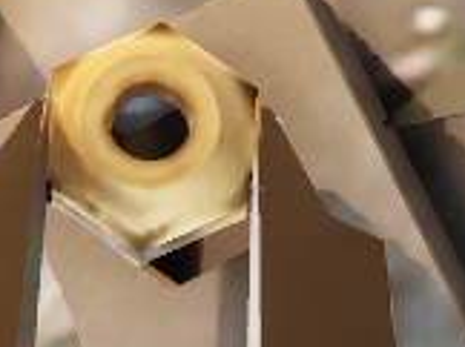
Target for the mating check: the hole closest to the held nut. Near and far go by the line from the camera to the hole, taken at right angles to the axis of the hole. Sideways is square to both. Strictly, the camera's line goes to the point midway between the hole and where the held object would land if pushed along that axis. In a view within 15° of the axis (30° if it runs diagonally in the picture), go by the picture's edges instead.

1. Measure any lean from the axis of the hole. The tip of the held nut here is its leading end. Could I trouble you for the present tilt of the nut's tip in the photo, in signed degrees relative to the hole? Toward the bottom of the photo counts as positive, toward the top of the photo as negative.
+10°

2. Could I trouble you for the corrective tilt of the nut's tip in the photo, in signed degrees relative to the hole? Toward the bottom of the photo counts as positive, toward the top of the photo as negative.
-10°

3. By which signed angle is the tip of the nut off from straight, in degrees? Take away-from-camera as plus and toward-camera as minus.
+18°
